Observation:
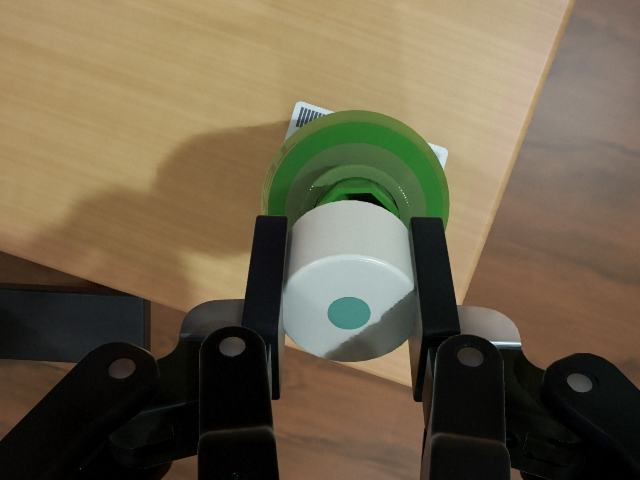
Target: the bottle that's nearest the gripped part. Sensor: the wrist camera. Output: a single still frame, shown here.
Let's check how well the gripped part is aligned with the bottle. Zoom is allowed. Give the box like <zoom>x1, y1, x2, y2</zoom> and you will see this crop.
<zoom>240, 150, 440, 350</zoom>
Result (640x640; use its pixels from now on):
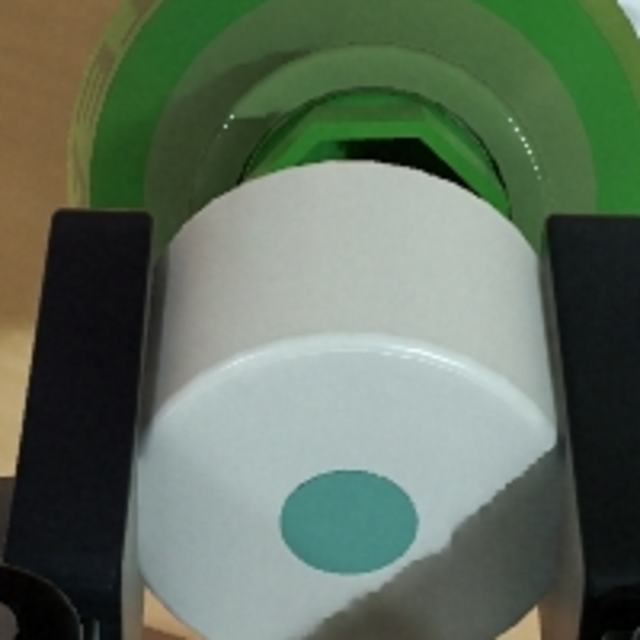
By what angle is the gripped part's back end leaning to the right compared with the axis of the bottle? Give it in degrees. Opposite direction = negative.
0
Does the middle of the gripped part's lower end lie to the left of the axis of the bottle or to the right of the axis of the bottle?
left
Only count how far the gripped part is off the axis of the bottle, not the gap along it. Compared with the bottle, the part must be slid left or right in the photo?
Right
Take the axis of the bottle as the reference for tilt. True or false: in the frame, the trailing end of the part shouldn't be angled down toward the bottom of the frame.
True
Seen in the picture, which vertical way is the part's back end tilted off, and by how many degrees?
Down, 27°
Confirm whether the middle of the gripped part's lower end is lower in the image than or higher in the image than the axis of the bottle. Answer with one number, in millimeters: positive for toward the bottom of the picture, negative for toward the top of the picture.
0.4
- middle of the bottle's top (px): (372, 257)
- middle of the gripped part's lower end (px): (348, 329)
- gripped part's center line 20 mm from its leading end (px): (348, 516)
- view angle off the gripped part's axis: 37°
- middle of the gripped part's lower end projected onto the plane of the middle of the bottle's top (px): (348, 261)
